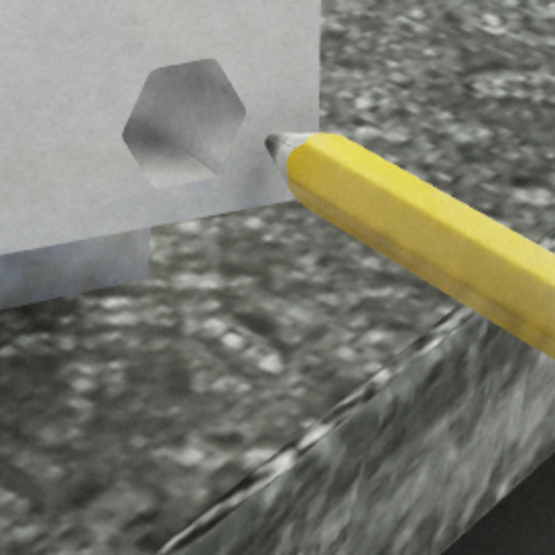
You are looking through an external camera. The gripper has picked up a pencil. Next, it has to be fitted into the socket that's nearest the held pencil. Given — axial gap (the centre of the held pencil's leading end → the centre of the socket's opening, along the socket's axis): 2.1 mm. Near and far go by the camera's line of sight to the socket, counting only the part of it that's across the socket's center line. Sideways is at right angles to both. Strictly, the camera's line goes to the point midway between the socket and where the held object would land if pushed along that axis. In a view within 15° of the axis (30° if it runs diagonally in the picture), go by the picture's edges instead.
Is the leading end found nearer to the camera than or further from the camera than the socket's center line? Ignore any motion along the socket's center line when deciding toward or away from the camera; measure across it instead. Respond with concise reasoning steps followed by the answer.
Leading end at (271, 141), socket at (184, 123)
Gap along the axis ≈ 2.1 mm
Pushed straight in, it lands at (261, 134)
Its miss has a component of 69.4 px further from the camera
Scale that way ≈ 8.55 px/mm
Offset = 69.4 / 8.55 = 8.1 mm
Answer: further

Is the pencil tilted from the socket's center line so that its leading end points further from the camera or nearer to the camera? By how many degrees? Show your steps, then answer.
Leading end at (271, 141)
30 mm back along its center line: (416, 225)
If it were straight, that would be at (425, 248)
The difference has a component of 18.9 px nearer to the camera
At about 8.93 px/mm, that's 18.9 / 8.93 = 2.1 mm
Its back end leans asin(2.1 / 30) = 4° that way, so its leading end points further from the camera
Answer: 4° further

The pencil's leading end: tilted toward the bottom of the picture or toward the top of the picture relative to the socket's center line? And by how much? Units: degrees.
2° down
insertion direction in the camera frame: [-0.40, -0.31, 0.86]
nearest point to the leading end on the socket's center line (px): (194, 130)
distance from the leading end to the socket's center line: 8.8 mm
